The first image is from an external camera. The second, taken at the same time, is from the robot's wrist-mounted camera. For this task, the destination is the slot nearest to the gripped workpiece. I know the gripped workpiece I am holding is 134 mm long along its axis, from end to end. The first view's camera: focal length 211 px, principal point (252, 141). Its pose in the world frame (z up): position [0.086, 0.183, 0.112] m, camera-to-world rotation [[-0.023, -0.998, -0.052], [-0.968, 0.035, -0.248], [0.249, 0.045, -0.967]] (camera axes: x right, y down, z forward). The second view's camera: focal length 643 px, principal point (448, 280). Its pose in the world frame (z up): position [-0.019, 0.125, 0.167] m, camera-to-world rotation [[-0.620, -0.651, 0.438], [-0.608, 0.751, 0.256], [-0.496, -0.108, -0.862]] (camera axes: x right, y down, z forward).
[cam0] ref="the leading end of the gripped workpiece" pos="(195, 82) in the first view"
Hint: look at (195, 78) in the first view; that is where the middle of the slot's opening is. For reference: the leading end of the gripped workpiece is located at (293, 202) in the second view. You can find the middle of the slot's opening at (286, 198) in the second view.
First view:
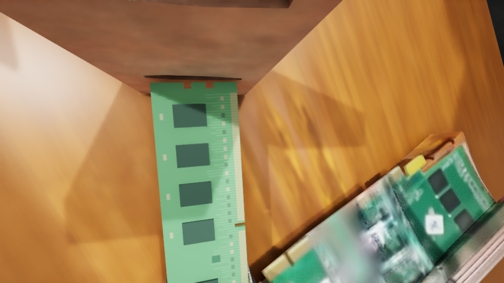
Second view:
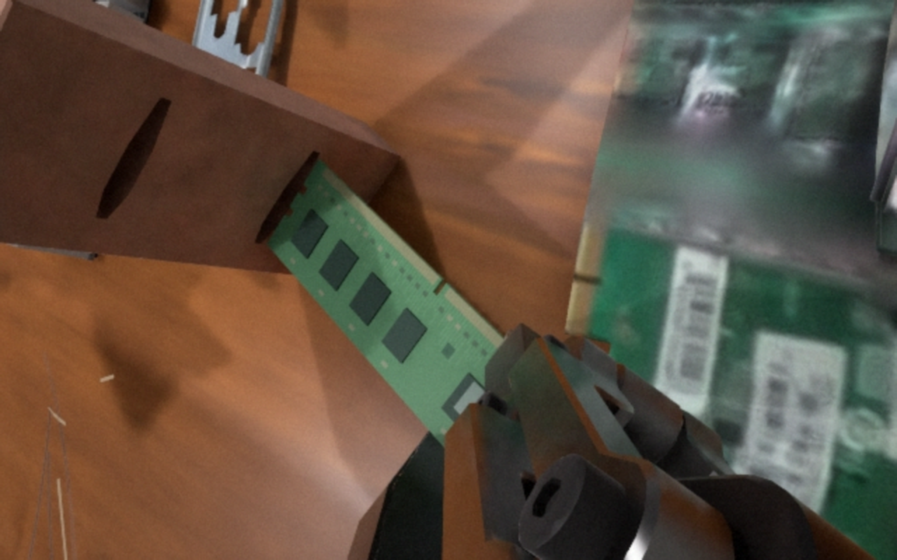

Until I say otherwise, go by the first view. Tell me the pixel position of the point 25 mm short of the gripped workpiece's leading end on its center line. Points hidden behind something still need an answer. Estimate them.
(199, 151)

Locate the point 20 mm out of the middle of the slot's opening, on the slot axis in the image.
(197, 134)

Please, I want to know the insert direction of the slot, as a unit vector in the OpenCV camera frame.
[-0.02, -1.00, -0.05]

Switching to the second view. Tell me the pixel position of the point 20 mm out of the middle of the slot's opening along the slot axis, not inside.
(324, 242)

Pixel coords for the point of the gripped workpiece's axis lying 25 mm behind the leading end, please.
(342, 256)

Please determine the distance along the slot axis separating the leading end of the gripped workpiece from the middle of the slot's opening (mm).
1.0

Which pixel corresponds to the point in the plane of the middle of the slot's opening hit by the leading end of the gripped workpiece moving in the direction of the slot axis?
(291, 200)

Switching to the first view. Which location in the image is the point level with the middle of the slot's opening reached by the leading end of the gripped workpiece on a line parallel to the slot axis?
(194, 79)

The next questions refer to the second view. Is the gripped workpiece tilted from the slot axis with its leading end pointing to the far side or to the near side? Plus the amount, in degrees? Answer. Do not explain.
0°

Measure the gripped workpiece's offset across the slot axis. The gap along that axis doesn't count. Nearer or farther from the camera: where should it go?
nearer

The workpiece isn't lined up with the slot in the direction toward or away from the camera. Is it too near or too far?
Too far

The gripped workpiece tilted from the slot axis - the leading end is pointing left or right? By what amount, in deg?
1° left

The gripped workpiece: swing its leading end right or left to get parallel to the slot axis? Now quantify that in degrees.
1° right

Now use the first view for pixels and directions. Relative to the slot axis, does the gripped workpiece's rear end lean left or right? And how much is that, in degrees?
1° right
